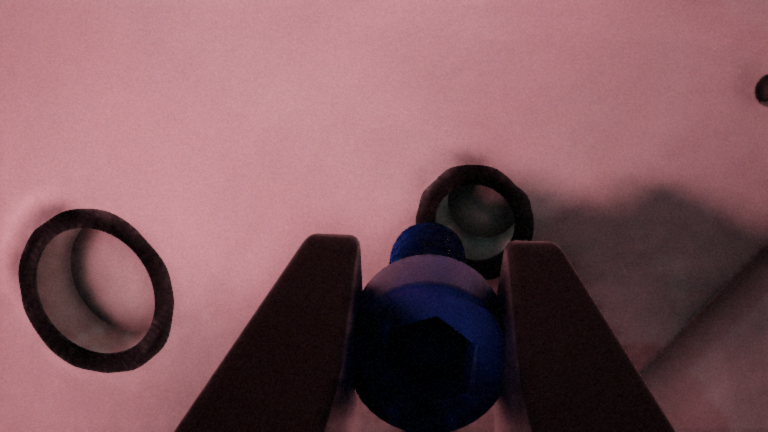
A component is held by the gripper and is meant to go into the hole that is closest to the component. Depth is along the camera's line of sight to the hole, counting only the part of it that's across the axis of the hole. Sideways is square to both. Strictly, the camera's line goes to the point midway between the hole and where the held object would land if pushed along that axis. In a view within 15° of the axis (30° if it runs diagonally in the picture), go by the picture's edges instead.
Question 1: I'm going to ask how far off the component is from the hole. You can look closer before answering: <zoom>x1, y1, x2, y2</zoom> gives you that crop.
<zoom>290, 110, 610, 430</zoom>
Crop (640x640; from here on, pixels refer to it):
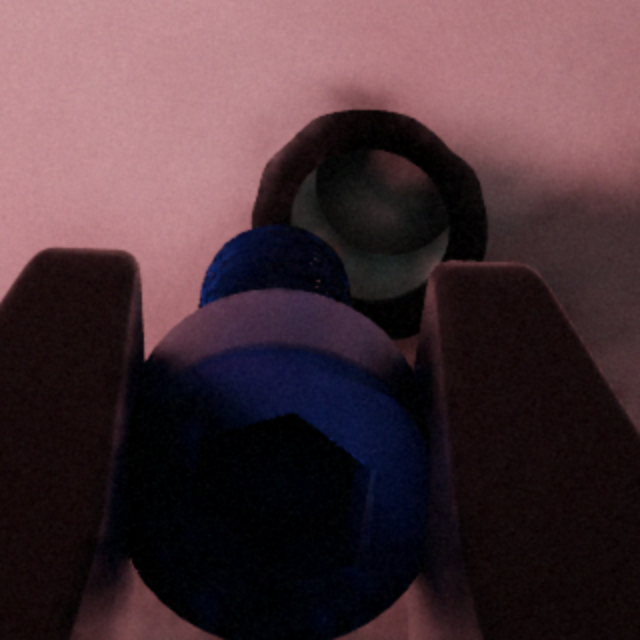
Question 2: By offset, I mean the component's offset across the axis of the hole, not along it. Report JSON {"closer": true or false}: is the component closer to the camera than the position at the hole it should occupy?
{"closer": false}
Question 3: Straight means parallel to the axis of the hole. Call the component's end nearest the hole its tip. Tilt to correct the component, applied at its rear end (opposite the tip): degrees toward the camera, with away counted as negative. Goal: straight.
-5°
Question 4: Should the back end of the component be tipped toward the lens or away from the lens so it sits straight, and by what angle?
Away from the lens, 5°
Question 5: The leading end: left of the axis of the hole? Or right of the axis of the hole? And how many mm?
left, 2.8 mm
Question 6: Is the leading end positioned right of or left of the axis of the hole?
left
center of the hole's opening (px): (368, 227)
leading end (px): (276, 292)
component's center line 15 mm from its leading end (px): (276, 387)
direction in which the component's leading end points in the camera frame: [0.05, -0.24, 0.97]
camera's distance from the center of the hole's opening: 8.9 cm
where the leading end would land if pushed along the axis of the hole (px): (284, 278)
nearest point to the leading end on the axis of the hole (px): (362, 240)
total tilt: 10 deg
